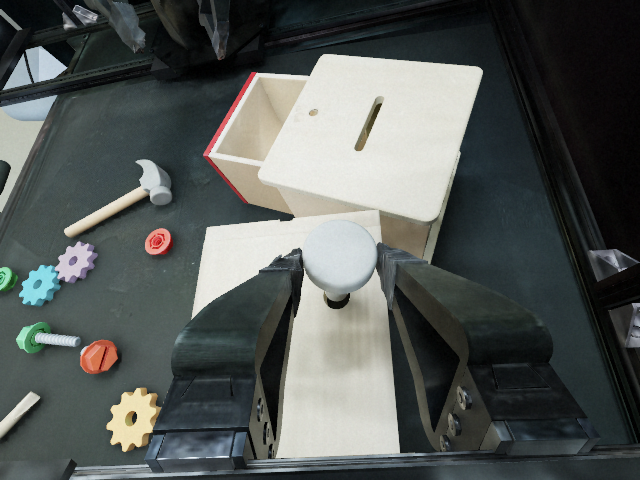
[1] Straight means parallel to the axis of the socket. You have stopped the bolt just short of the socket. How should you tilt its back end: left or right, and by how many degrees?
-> Left, 11.4°

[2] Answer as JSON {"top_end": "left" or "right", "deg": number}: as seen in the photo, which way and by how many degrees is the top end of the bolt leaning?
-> {"top_end": "right", "deg": 11.4}

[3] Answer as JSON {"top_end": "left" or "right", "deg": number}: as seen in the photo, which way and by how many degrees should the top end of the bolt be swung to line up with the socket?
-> {"top_end": "left", "deg": 11.4}

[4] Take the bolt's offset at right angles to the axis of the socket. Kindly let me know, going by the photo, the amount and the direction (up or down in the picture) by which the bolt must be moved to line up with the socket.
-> Down, 2.4 mm

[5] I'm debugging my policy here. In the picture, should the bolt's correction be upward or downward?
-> Downward

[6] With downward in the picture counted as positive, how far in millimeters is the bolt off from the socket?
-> -2.4 mm

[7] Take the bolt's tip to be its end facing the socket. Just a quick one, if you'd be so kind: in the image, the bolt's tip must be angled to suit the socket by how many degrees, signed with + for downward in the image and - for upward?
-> -3.7°

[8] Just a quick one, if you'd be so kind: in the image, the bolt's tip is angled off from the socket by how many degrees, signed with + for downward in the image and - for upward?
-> +3.7°
